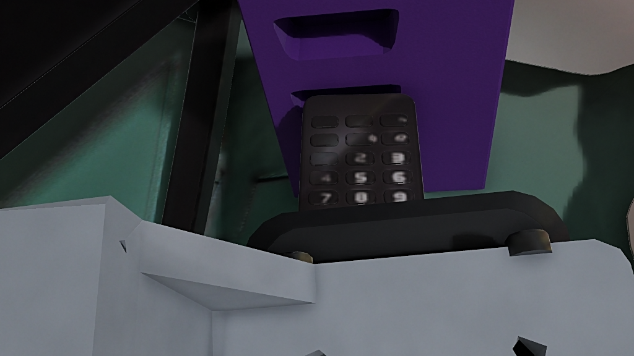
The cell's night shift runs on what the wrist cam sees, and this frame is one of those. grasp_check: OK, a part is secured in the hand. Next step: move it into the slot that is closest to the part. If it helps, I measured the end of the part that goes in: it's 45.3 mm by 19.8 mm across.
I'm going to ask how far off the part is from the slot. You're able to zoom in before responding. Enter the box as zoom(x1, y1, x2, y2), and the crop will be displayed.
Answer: zoom(250, 0, 490, 240)
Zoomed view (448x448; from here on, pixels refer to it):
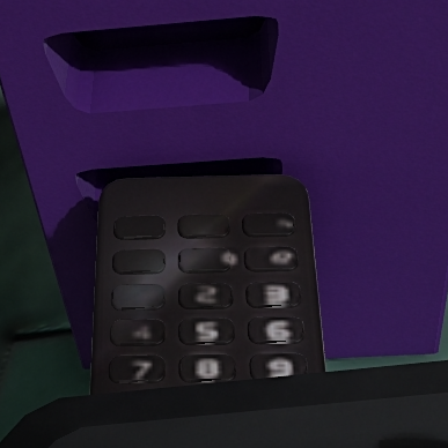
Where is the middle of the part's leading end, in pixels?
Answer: (202, 200)
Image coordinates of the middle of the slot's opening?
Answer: (180, 196)
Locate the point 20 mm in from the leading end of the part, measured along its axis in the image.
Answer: (204, 271)
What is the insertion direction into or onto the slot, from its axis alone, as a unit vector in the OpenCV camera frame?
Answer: [0.05, -0.79, 0.61]
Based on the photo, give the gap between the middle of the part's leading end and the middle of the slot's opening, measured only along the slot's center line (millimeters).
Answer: 3.4 mm
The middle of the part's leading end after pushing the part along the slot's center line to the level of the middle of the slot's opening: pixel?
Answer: (202, 189)
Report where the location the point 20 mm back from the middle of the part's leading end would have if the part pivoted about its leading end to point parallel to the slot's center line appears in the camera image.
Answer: (202, 267)
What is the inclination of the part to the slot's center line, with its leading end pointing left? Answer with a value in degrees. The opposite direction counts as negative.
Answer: 1
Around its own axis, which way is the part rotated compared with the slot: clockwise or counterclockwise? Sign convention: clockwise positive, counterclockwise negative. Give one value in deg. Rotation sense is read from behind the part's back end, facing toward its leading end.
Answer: 5
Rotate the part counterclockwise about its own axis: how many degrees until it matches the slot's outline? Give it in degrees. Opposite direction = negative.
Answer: 5
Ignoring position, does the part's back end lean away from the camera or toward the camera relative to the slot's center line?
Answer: Away
